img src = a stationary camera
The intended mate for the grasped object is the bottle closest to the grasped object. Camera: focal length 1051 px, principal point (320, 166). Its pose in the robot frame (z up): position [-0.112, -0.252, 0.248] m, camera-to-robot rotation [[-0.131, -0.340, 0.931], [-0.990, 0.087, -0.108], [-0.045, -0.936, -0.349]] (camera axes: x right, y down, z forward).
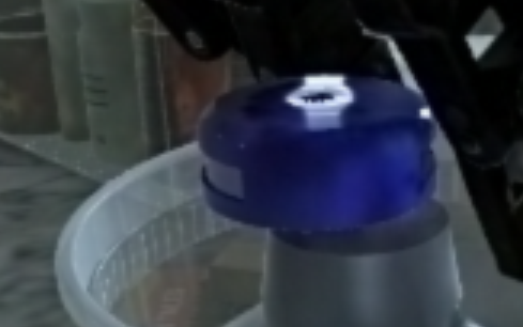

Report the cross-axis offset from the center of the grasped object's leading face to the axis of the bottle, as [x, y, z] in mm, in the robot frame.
[-6.5, -5.5, 0.0]

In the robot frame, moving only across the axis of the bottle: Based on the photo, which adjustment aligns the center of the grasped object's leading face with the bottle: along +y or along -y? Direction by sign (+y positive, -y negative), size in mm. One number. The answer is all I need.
-5.5

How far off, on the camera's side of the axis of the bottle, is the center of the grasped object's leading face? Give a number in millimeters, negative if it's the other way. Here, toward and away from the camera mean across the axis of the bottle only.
-5.8

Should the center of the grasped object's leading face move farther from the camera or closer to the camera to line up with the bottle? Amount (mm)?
Closer, 5.8 mm

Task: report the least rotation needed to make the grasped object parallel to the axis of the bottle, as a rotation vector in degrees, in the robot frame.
[0, -1, 0]

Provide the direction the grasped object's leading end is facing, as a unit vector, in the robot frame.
[-0.02, 0.01, -1.00]

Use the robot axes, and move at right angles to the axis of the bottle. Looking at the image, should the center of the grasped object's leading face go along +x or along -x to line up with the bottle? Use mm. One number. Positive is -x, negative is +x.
6.5

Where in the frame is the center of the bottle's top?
(357, 216)

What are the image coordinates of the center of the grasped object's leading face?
(319, 186)

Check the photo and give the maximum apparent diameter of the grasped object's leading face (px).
235 px

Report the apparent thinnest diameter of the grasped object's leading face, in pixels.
82 px

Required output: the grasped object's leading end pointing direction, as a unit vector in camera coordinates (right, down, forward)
[0.04, 0.94, 0.33]

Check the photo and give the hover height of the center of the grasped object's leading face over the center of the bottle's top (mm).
3.4 mm

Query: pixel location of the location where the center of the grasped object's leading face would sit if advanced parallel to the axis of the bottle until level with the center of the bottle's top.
(320, 204)
